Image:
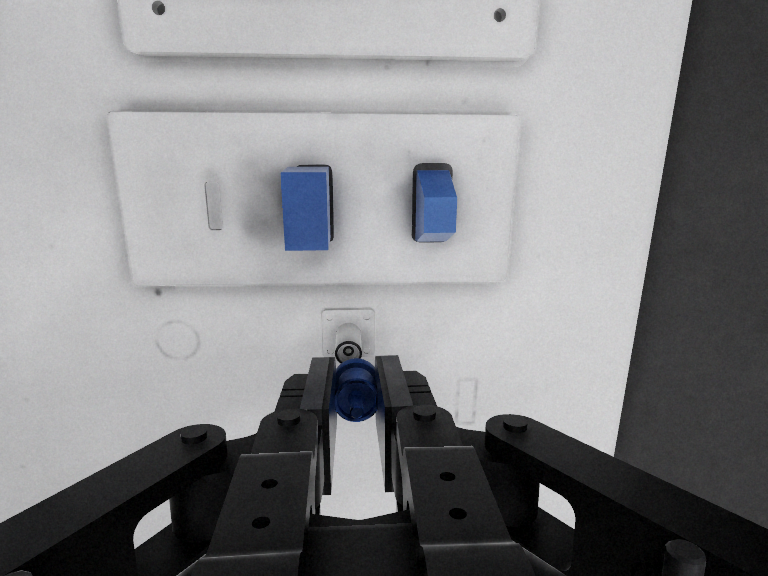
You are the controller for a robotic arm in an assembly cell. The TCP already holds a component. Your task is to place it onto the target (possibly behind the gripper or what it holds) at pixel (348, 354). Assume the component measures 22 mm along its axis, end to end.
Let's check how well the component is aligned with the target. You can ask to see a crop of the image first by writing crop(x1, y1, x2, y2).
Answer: crop(300, 330, 430, 460)
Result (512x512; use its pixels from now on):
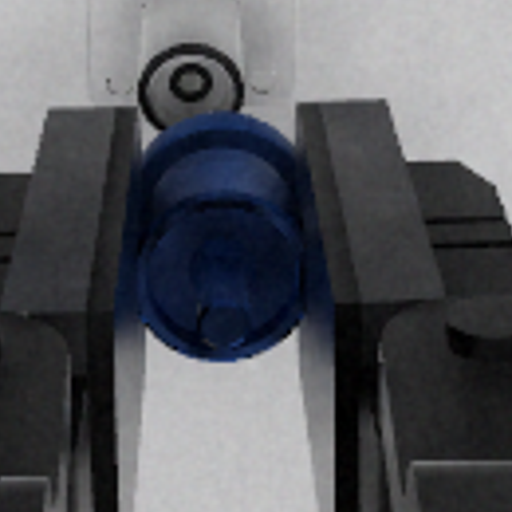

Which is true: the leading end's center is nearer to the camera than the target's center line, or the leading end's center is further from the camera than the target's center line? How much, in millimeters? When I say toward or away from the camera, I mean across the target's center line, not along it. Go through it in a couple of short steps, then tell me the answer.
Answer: Leading end at (220, 195), target at (190, 95)
Gap along the axis ≈ 3.4 mm
Pushed straight on, it lands at (219, 175)
Its miss has a component of 81.1 px further from the camera
Scale that way ≈ 11.43 px/mm
Offset = 81.1 / 11.43 = 7.1 mm
Final answer: 7.1 mm further

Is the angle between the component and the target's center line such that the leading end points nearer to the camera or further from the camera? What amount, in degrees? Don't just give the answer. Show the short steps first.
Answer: If it were straight, the component would be seen about 28° from end-on
It's seen about 23° from end-on
Its tail end leans 28 - 23 = 5° nearer to the camera, so its leading end points further from the camera
Final answer: 5 deg further

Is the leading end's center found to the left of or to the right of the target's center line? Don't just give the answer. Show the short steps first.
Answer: Leading end at (220, 195), target at (190, 95)
Gap along the axis ≈ 3.4 mm
Pushed straight on, it lands at (219, 175)
Its miss has a component of 27.5 px to the right
Scale that way ≈ 12.68 px/mm
Offset = 27.5 / 12.68 = 2.2 mm
Final answer: right

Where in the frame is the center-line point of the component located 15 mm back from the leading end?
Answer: (221, 279)

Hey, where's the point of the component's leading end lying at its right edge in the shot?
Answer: (312, 193)

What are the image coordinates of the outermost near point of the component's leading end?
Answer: (219, 108)

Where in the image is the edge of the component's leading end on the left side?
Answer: (127, 197)

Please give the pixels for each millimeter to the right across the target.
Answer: 12.8

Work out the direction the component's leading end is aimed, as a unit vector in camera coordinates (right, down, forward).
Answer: [-0.06, -0.22, 0.97]

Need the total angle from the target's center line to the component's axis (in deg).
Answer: 5
